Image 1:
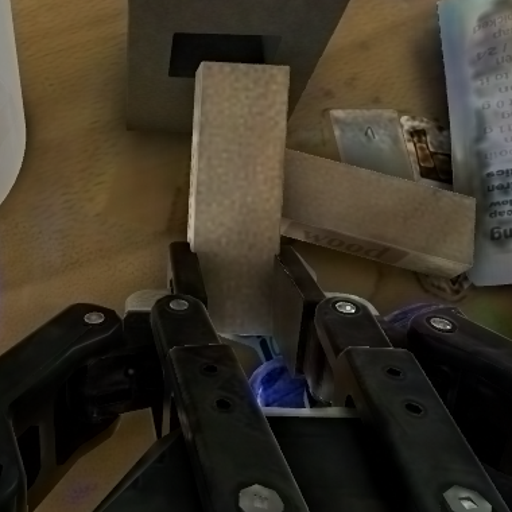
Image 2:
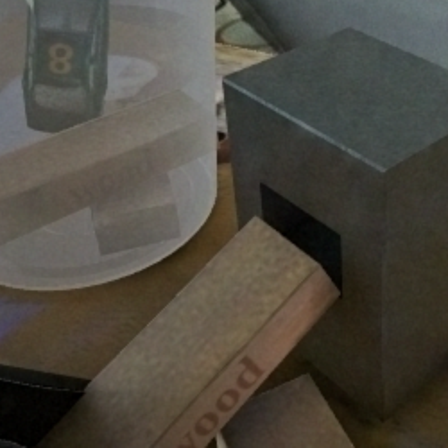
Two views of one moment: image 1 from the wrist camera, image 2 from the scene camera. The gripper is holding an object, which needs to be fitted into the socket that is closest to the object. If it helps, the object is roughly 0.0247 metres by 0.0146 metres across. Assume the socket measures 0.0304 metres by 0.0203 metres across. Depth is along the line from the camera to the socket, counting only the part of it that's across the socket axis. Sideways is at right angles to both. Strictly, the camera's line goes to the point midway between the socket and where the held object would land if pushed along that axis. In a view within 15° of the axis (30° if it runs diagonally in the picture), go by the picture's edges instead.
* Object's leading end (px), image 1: [241, 68]
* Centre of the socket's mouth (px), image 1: [222, 57]
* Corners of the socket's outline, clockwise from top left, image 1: [173, 32], [283, 35], [265, 79], [167, 77]
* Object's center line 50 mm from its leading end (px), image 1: [231, 241]
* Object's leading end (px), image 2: [298, 253]
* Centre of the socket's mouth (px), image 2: [300, 239]
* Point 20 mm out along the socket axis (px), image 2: [233, 279]
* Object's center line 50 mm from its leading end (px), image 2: [138, 424]
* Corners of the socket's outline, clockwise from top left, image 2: [259, 180], [341, 235], [342, 300], [264, 242]
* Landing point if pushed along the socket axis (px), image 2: [313, 244]
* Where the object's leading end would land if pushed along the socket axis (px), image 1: [240, 55]
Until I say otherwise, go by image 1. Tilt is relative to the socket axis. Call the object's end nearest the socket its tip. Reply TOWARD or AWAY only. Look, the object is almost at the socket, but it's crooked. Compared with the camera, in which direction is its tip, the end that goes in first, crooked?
TOWARD
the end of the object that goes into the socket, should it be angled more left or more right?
left
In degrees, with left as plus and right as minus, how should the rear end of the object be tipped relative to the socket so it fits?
-7°
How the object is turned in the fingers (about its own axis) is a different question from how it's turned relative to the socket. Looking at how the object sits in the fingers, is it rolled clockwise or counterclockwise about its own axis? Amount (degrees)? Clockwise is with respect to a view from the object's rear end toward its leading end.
0 degrees
